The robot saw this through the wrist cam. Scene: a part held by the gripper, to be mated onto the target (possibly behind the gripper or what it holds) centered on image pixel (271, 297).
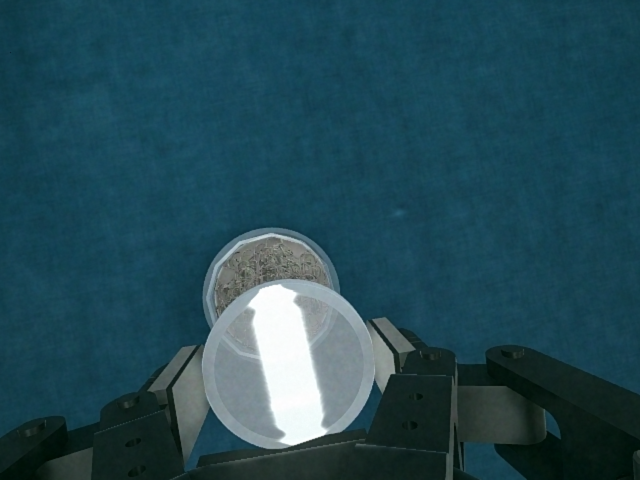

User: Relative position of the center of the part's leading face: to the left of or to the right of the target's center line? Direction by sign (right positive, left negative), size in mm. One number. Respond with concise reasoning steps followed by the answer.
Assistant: Leading end at (290, 360), target at (271, 297)
Gap along the axis ≈ 20.5 mm
Pushed straight on, it lands at (290, 346)
Its miss has a component of 18.6 px right
Scale that way ≈ 2.41 px/mm
Offset = 18.6 / 2.41 = 7.7 mm
Answer: +7.7
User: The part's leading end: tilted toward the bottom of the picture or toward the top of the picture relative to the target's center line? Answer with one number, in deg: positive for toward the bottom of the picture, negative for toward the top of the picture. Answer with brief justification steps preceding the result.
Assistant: Leading end at (290, 360)
10 mm back along its center line: (290, 372)
If it were straight, that would be at (289, 369)
The difference has a component of 3.0 px toward the bottom of the picture
At about 2.99 px/mm, that's 3.0 / 2.99 = 1.0 mm
Its rear end leans asin(1.0 / 10) = 6° that way, so its leading end points toward the top of the picture
Answer: -6
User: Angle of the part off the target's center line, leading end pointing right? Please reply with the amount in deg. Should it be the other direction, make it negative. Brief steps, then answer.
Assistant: Leading end at (290, 360)
10 mm back along its center line: (290, 372)
If it were straight, that would be at (289, 369)
The difference has a component of 0.4 px right
At about 2.97 px/mm, that's 0.4 / 2.97 = 0.1 mm
Its rear end leans asin(0.1 / 10) = 1° that way, so its leading end points left
Answer: -1
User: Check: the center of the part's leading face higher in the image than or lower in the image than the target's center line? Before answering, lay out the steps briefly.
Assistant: Leading end at (290, 360), target at (271, 297)
Gap along the axis ≈ 20.5 mm
Pushed straight on, it lands at (290, 346)
Its miss has a component of 49.2 px toward the bottom of the picture
Scale that way ≈ 2.41 px/mm
Offset = 49.2 / 2.41 = 20.4 mm
Answer: lower
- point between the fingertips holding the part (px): (289, 360)
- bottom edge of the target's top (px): (271, 362)
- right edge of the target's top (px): (335, 296)
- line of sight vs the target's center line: 8 degrees
